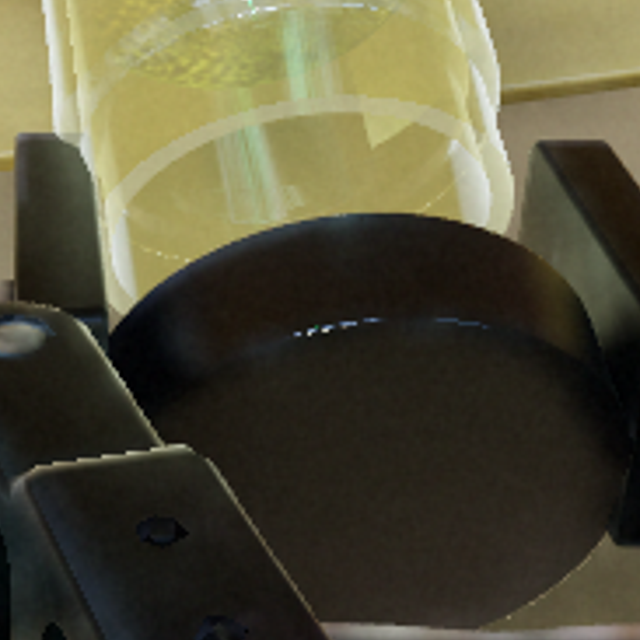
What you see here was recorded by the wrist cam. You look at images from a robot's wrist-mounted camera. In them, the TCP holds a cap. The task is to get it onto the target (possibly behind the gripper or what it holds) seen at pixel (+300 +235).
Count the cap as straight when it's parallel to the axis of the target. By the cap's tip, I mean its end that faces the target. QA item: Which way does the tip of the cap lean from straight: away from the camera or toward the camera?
The tip leans 11.2° away from the camera.
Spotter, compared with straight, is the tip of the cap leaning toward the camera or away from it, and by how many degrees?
Away from the camera, 11.2°
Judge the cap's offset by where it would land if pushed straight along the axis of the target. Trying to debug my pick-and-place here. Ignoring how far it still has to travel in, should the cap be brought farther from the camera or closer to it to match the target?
Closer
